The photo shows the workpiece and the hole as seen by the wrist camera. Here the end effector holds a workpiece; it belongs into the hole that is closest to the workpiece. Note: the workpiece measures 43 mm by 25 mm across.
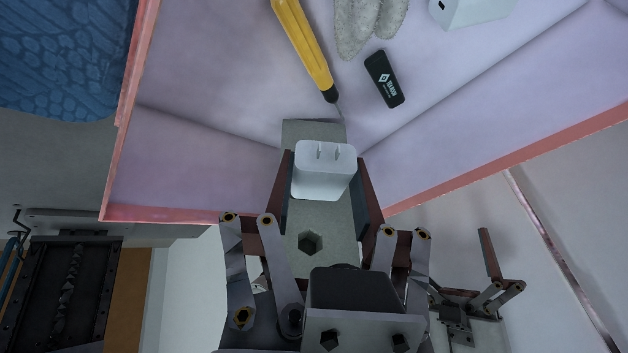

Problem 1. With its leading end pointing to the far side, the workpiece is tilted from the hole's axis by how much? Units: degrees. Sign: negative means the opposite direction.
1
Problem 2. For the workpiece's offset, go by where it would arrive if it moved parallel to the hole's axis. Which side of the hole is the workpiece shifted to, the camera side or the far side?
The camera side, 12.7 mm.
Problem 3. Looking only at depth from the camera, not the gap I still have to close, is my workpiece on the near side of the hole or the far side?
It's on the near side.
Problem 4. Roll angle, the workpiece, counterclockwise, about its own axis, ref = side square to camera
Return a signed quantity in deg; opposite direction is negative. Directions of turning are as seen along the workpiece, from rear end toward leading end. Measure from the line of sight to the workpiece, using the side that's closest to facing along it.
17
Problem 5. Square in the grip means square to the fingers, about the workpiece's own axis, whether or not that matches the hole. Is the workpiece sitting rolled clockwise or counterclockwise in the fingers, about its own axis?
Counterclockwise
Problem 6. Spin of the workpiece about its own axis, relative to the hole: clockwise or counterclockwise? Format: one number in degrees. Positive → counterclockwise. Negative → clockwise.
-2
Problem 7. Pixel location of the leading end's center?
(315, 187)
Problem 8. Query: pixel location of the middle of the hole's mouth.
(309, 188)
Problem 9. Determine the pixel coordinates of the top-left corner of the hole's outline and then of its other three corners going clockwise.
(288, 176), (330, 178), (331, 200), (287, 198)
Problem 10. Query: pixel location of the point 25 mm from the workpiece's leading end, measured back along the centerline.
(320, 173)
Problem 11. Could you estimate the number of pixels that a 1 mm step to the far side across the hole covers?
0.9
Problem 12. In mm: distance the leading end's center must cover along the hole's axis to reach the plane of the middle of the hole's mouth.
30.2 mm
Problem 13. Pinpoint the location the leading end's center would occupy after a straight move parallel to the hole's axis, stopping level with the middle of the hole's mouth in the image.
(311, 200)
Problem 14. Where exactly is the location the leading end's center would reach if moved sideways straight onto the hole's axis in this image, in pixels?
(314, 173)
